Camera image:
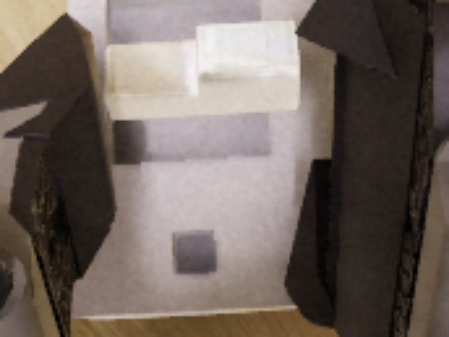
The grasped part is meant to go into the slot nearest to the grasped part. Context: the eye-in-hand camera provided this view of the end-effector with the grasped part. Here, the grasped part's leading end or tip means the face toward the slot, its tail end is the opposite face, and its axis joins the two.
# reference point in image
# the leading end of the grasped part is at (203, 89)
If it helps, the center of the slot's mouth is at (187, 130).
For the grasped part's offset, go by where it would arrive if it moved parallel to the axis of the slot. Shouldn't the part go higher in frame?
No
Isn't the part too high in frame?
Yes
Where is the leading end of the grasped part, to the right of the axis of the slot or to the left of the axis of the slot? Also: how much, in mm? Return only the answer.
4 mm right
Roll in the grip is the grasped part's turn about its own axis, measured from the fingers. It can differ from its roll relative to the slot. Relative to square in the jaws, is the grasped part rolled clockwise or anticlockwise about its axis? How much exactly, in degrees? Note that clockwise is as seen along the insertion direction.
0°
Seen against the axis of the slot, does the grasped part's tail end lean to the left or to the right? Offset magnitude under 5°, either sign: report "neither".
neither
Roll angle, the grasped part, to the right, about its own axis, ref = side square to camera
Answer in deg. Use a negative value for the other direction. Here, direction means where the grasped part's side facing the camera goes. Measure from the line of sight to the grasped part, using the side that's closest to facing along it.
-4
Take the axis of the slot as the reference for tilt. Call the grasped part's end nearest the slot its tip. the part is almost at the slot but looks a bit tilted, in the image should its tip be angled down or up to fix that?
its tip should be angled up.
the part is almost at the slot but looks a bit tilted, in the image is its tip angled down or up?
its tip is angled down.
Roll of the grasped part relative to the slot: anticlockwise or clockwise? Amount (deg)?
0°
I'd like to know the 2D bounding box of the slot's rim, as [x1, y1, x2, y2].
[106, 96, 270, 165]
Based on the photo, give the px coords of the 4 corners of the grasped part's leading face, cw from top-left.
(113, 68), (292, 58), (298, 111), (111, 122)
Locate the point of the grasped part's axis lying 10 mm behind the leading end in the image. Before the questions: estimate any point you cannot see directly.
(198, 46)
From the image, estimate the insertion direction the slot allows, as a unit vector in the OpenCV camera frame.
[-0.01, 0.24, 0.97]
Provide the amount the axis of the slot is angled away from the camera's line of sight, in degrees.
14
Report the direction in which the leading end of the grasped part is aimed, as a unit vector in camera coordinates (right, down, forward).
[0.01, 0.51, 0.86]
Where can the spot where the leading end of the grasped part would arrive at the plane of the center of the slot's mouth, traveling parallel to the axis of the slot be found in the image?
(210, 126)
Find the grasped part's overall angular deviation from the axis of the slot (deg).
17
